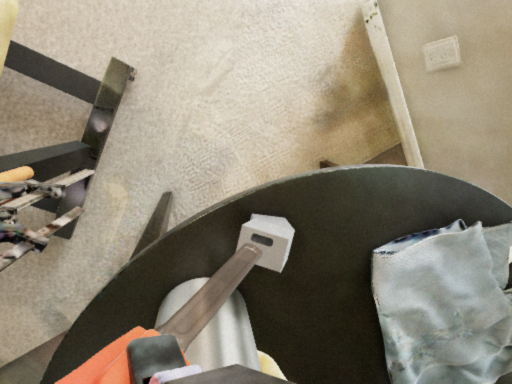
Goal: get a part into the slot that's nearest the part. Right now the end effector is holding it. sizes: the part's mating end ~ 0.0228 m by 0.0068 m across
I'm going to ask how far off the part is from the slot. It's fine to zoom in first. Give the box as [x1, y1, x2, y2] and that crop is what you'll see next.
[210, 190, 310, 290]
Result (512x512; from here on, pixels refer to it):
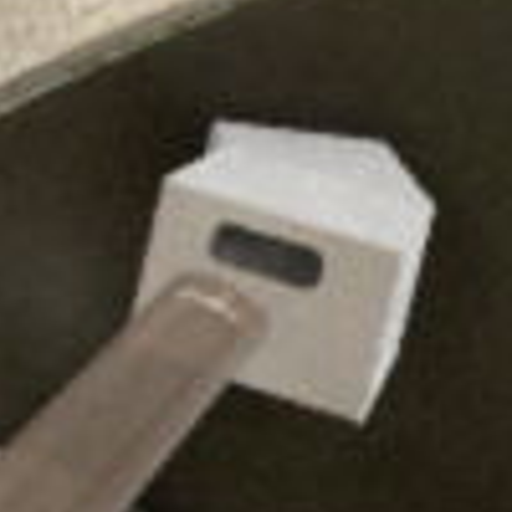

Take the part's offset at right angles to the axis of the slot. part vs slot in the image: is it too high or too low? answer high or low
low

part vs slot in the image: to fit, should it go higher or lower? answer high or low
high

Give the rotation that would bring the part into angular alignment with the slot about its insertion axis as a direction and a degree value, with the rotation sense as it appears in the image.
anticlockwise 13 deg

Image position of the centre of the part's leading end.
[230, 298]

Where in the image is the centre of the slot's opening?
[266, 255]

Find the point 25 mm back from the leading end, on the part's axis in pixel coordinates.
[199, 332]

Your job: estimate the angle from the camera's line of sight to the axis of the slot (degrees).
19

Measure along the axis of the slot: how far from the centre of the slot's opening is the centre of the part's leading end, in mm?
Can't tell exactly from this far: about 0 to 14 mm. A closer look would help.

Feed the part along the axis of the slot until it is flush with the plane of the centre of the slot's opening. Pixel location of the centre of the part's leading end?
[233, 295]

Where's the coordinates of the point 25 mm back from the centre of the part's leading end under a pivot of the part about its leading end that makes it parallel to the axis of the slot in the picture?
[197, 329]
